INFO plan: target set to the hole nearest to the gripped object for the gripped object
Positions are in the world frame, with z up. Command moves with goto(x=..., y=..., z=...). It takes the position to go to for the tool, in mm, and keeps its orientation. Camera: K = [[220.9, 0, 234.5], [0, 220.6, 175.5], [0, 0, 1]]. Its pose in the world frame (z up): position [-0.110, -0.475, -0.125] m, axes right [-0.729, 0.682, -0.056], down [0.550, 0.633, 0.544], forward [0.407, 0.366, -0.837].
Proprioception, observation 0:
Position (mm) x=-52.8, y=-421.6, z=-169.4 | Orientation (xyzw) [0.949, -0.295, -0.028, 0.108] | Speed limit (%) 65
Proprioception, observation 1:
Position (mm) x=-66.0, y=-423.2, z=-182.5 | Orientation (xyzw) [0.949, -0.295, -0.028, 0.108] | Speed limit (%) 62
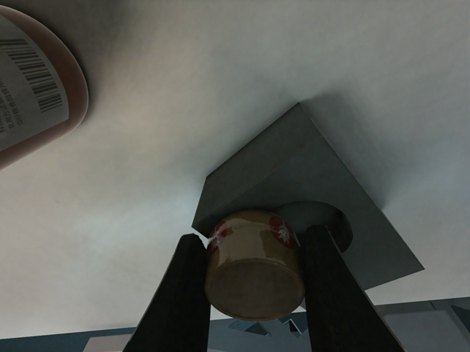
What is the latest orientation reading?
[0.949, -0.295, -0.028, 0.108]
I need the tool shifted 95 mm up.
goto(x=-66.0, y=-423.2, z=-87.5)
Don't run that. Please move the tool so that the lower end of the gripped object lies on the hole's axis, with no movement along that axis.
goto(x=-81.1, y=-412.0, z=-182.5)
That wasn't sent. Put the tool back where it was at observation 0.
goto(x=-52.8, y=-421.6, z=-169.4)
